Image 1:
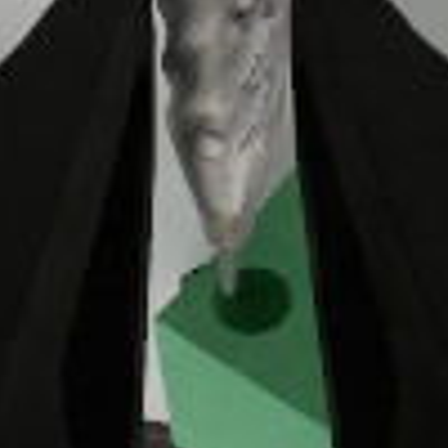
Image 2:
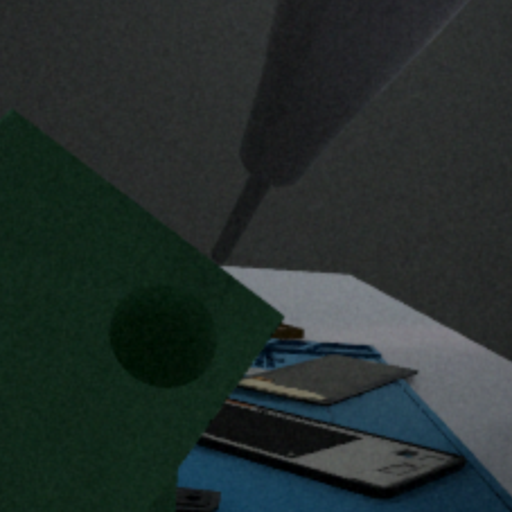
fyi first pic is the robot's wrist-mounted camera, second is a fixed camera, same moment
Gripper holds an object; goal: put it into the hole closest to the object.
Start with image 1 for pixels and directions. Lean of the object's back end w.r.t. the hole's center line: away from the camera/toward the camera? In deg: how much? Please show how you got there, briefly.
If it were straight, the object would be seen about 30° from end-on
It's seen about 26° from end-on
Its back end leans 30 - 26 = 4° toward the camera, so its leading end points away from the camera
Answer: 4 degrees toward

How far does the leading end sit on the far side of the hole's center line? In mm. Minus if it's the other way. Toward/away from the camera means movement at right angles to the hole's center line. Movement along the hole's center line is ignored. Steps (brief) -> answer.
Image 1: leading end at [228, 288], hole at [252, 300]
Image 2: leading end at [219, 255], hole at [164, 335]
Let g be the gap along the axis, d the offset away from image 1's camera, and s the offset to the right in image 1
s ≈ -3.5 mm
In image 1 it looks 1.8 mm out along the axis: 0.49 g + 0.87 d + 0.02 s = 1.8
In image 2 it looks 10.3 mm out along the axis: 0.42 g - 0.76 d - 0.5 s = 10.3
Solving: g = 12.0 mm, d = -4.6 mm
Answer: -4.6
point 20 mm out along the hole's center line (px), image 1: [251, 233]
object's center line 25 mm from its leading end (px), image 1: [226, 204]
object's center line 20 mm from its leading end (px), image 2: [281, 142]
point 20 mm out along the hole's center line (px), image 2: [212, 260]
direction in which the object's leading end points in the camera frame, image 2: [-0.32, 0.45, 0.83]
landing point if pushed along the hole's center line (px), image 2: [190, 299]
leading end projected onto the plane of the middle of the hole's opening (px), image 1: [230, 325]

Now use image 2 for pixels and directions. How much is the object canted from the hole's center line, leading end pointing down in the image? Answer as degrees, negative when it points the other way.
4

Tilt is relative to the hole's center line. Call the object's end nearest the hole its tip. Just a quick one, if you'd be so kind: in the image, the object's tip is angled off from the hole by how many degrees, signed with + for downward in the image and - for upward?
+4°
